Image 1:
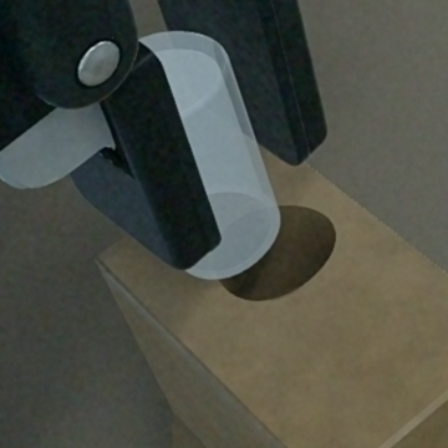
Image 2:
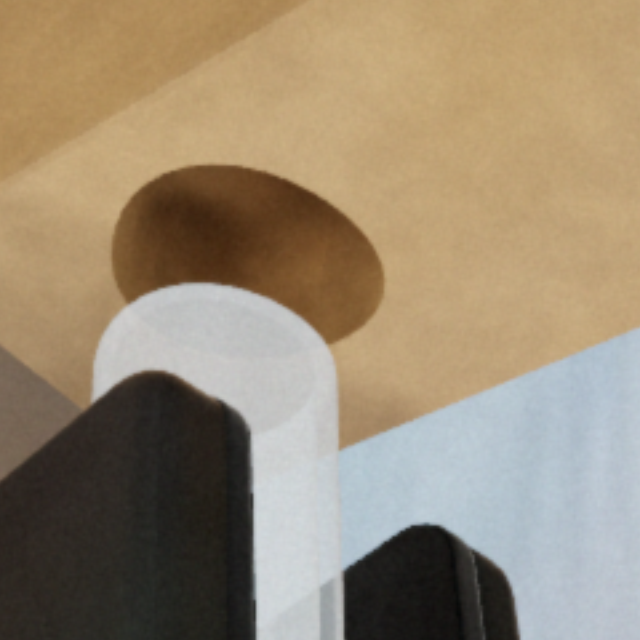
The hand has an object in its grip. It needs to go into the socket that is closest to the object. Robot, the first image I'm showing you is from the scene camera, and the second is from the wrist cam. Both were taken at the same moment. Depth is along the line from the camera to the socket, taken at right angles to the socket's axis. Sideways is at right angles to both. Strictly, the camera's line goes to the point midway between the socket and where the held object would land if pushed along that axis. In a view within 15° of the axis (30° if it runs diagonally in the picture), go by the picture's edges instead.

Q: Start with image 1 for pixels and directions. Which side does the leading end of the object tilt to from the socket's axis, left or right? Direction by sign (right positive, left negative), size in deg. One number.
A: -2
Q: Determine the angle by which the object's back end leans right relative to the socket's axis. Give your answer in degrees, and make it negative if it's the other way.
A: +2
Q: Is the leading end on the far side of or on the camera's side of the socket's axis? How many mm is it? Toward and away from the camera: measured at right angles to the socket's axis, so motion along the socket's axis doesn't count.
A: Far side, 3.8 mm
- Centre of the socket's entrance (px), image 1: (273, 250)
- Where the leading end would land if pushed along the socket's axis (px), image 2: (219, 332)
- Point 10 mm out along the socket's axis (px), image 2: (219, 389)
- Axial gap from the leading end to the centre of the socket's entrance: 3.6 mm
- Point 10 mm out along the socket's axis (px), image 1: (254, 201)
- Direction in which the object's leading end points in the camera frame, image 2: [-0.03, -0.69, 0.72]
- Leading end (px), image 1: (223, 230)
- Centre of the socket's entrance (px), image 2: (243, 268)
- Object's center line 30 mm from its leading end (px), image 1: (175, 94)
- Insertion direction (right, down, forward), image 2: [0.12, -0.75, 0.65]
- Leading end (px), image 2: (211, 373)
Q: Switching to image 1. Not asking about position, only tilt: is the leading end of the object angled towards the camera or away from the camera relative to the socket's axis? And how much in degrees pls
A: Away, 10 deg
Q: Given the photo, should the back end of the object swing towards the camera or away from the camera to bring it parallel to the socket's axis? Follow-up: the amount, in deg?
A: Away, 10 deg
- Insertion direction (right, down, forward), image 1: [0.13, 0.73, 0.67]
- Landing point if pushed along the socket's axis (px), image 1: (230, 246)
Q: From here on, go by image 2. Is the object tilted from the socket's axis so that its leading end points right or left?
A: Left
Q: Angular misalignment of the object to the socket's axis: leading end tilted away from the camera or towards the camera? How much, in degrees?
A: Away, 6 deg
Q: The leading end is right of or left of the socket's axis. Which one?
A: Left
